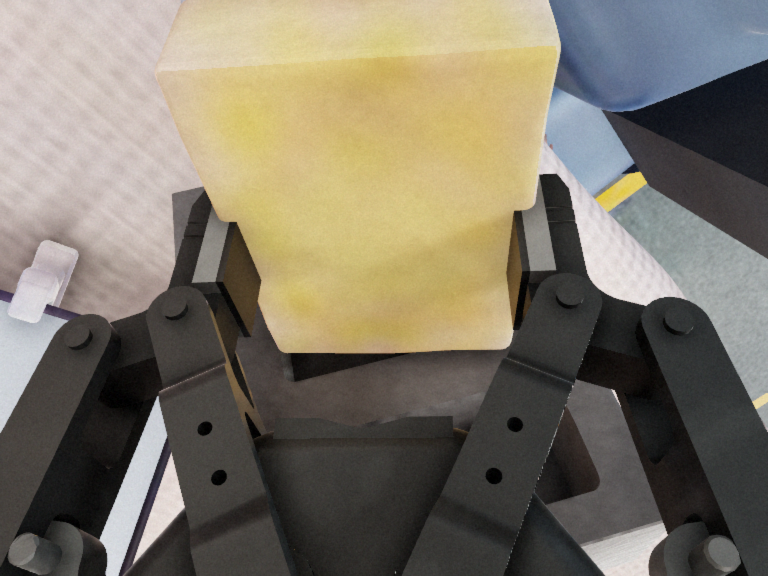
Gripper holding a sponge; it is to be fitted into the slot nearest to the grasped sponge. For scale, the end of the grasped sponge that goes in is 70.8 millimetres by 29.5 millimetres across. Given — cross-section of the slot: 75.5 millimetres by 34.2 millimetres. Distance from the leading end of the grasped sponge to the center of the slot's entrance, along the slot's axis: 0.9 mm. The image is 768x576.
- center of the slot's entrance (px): [394, 308]
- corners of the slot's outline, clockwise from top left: [270, 295], [488, 242], [527, 323], [285, 385]
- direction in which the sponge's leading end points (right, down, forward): [0.09, 0.58, 0.81]
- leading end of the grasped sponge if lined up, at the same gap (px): [393, 307]
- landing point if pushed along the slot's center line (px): [394, 316]
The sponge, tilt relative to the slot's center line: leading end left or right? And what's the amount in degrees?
right, 0.9°
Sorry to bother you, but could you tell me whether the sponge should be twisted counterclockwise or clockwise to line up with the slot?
Counterclockwise
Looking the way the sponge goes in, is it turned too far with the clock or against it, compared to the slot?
With it
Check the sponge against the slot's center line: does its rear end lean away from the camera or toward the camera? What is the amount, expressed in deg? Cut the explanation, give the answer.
toward, 0.8°
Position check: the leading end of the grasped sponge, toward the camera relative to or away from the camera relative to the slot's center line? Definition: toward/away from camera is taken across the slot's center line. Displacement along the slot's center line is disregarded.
toward
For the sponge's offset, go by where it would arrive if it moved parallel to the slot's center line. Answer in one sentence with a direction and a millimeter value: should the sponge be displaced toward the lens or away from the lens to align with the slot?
It should be displaced 3.0 mm away from the lens.
